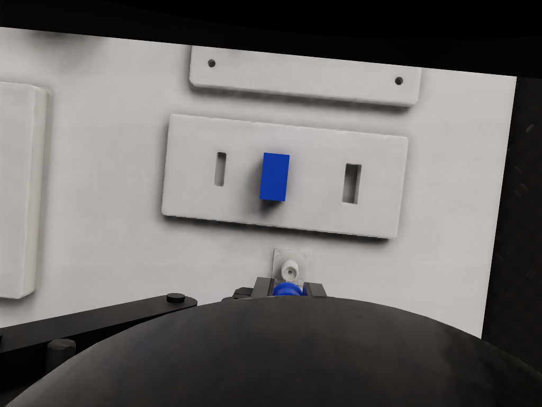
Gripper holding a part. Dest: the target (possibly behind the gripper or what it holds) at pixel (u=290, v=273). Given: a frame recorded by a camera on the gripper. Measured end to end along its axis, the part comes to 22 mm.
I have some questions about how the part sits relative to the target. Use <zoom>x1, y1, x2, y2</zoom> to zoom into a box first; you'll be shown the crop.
<zoom>220, 240, 320, 340</zoom>
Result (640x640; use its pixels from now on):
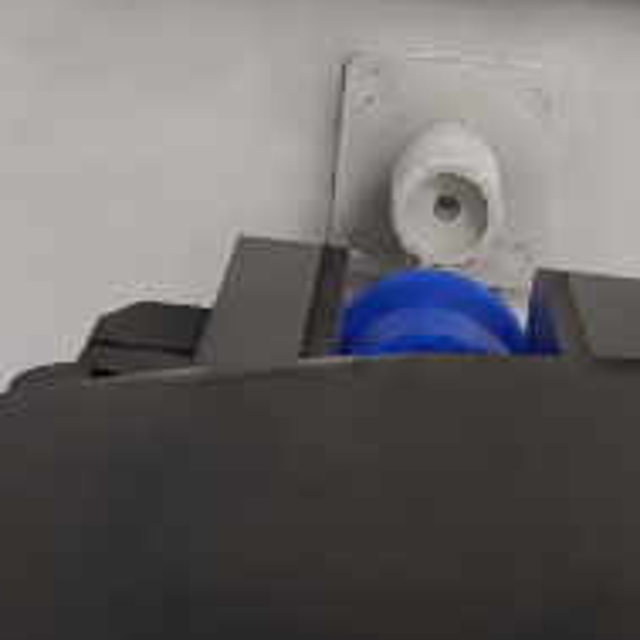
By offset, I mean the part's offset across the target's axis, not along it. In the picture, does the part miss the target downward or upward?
It misses downward in the picture.
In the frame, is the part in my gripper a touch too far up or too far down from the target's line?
down
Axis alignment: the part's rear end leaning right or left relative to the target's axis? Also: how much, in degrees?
0°
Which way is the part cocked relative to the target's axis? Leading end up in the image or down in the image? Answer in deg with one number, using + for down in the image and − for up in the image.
0
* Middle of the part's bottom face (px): (425, 374)
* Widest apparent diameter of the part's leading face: 218 px
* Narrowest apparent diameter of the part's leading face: 213 px
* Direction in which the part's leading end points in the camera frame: [0.03, -0.06, 1.00]
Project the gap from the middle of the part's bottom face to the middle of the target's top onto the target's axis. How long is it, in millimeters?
Unclear from nearly end-on: about 13 to 36 mm. A look from the side would help.
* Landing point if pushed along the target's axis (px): (426, 252)
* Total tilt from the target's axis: 1°
